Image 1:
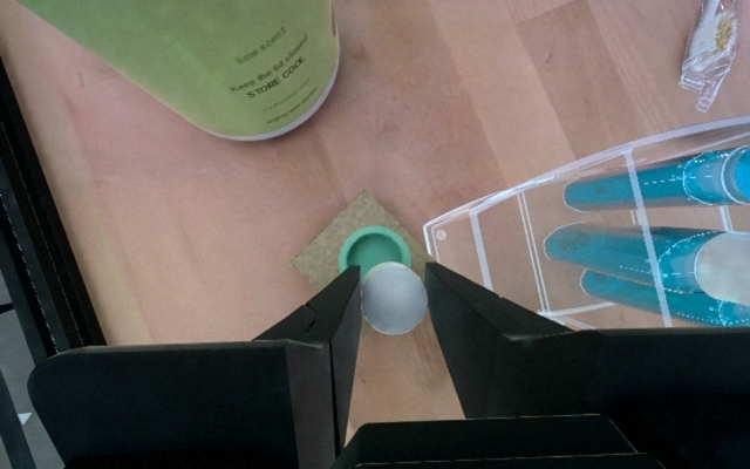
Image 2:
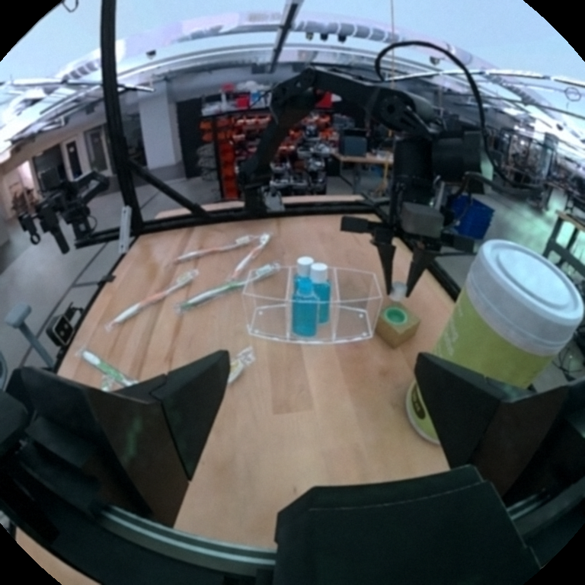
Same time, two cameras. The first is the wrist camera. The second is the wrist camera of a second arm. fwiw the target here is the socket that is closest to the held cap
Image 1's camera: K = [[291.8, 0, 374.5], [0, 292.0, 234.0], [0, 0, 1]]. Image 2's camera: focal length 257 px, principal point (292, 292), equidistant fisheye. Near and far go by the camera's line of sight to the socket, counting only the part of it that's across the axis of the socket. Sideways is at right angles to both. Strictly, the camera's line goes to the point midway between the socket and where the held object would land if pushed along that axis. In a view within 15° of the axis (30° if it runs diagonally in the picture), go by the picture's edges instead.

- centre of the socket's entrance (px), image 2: (395, 315)
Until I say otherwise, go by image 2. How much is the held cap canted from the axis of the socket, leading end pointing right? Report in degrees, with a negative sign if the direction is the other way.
0
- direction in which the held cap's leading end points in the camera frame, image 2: [0.01, 0.77, 0.63]
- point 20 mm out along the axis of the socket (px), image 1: (376, 264)
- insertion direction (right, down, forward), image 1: [-0.02, 0.04, 1.00]
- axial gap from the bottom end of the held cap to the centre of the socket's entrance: 27.5 mm
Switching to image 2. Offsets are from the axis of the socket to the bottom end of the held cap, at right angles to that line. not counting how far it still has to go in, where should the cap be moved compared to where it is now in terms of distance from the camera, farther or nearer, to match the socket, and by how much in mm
nearer, 8.5 mm
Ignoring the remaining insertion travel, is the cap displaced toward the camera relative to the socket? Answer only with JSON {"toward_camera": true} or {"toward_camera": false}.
{"toward_camera": false}
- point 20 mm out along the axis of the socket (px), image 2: (399, 305)
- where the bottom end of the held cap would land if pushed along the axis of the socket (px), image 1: (386, 283)
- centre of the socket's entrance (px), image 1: (375, 262)
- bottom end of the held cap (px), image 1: (390, 292)
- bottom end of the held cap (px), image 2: (396, 296)
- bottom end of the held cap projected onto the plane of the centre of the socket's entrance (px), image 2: (392, 310)
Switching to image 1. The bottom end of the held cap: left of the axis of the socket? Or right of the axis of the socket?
right
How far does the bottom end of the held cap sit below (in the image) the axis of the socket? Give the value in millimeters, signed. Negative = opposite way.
10.1
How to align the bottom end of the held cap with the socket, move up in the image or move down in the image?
up
